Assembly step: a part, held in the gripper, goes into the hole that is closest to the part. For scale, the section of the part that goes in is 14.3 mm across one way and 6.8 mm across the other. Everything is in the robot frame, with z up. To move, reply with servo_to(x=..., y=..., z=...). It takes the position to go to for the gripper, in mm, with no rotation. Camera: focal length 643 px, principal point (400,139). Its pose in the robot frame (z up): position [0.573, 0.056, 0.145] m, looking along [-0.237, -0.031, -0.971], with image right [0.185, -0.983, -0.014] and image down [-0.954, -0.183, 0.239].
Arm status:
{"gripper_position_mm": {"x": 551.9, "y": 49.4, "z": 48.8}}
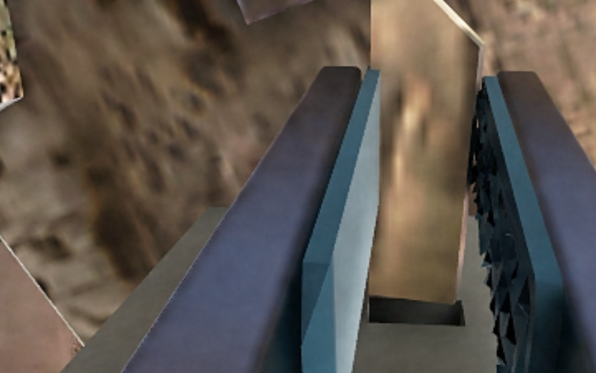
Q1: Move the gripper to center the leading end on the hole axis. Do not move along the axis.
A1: servo_to(x=551.9, y=49.1, z=45.3)
